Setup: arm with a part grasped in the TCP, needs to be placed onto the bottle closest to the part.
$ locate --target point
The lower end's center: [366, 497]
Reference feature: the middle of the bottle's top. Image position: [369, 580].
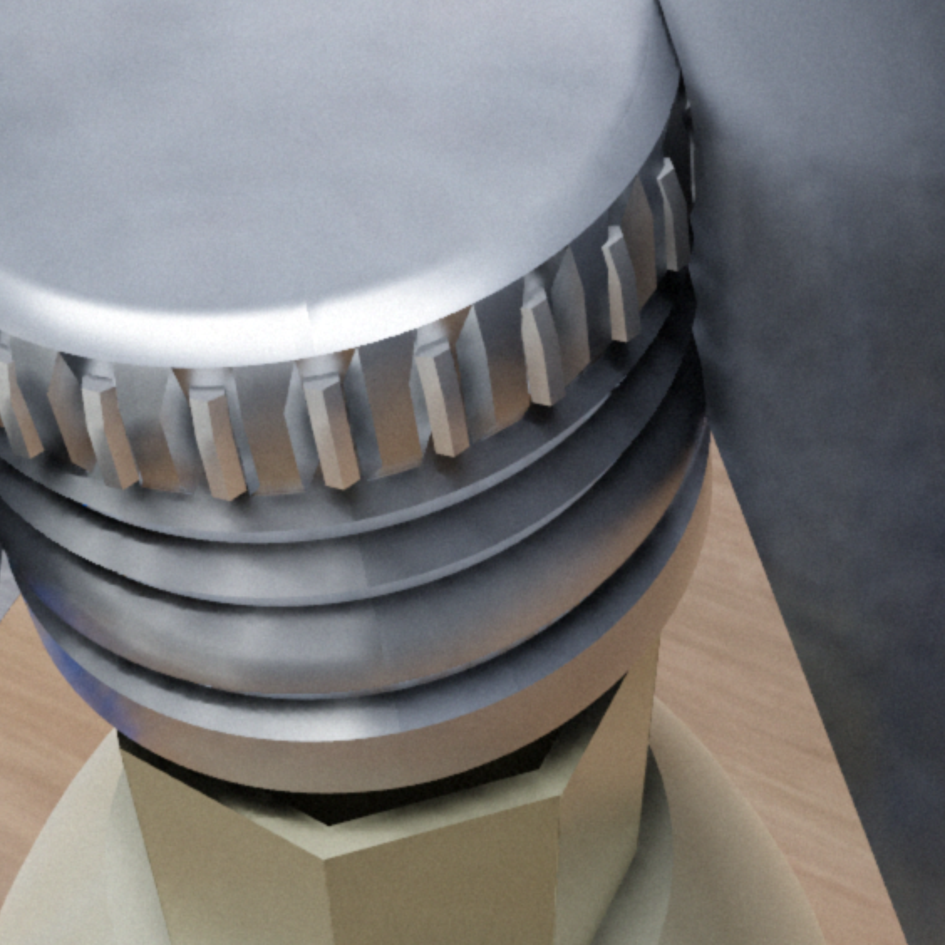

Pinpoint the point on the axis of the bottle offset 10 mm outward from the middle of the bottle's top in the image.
[359, 455]

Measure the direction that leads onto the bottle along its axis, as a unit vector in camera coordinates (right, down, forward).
[0.03, 0.72, 0.69]

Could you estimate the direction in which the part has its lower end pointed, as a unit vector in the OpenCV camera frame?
[0.13, 0.75, 0.65]

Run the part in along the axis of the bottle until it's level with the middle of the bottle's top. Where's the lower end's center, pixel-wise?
[368, 519]

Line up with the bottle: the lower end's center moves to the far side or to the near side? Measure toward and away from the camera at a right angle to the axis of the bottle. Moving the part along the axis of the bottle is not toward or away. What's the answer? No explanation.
near side

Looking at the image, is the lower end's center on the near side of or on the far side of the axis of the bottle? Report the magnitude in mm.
3.5 mm to the far side

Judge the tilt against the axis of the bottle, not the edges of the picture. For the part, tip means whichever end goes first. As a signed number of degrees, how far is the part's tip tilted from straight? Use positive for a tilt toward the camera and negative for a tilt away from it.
+3°

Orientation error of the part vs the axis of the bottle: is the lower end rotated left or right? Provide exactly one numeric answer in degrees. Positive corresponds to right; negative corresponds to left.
5

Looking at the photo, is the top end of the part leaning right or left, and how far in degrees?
Left, 5°

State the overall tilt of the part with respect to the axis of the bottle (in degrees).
6
